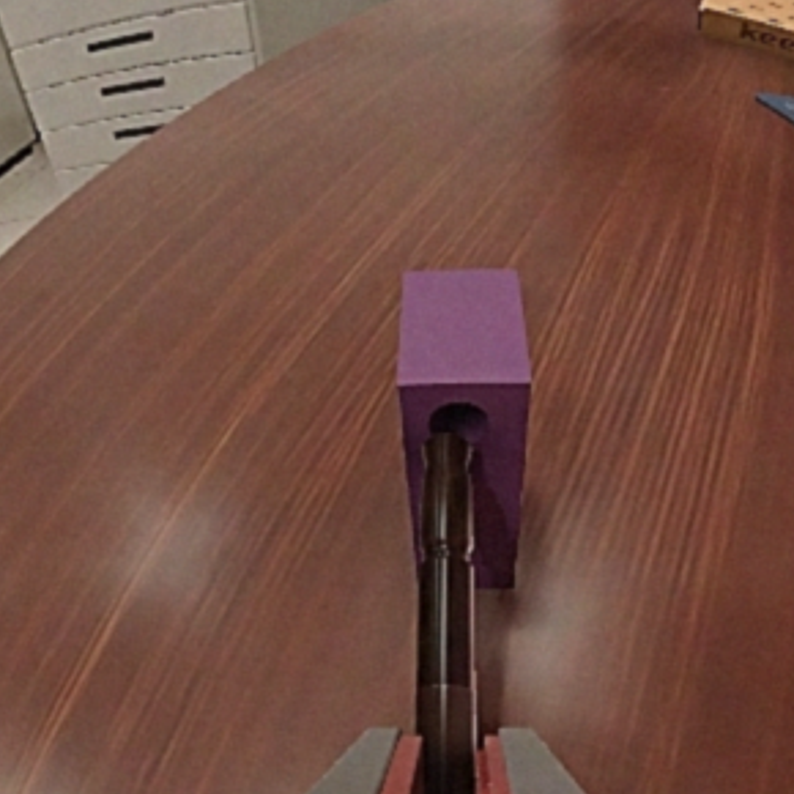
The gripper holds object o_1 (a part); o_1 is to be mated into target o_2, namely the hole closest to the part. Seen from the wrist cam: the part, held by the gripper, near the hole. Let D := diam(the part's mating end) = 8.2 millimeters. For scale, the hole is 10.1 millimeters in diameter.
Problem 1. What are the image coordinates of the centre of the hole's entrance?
(458, 424)
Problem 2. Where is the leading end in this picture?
(446, 443)
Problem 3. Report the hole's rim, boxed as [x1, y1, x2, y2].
[428, 402, 489, 445]
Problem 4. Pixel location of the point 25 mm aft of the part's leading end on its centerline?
(445, 575)
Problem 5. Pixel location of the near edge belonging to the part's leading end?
(446, 430)
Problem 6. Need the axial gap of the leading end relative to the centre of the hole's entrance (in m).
0.0016
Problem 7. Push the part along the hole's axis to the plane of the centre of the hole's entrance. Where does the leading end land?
(446, 437)
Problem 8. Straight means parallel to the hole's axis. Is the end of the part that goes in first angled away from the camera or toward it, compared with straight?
toward
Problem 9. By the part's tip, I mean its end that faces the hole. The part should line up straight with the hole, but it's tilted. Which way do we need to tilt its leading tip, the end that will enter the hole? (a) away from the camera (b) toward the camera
a
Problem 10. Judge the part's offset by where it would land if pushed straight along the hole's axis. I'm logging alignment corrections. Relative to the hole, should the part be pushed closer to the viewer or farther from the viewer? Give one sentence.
It should be pushed closer to the viewer.
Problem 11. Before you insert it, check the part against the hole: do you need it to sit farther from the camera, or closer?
Closer
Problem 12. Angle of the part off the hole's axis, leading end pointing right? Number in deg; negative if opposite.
1
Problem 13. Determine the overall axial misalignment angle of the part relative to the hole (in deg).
13
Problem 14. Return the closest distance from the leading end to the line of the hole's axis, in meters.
0.0036
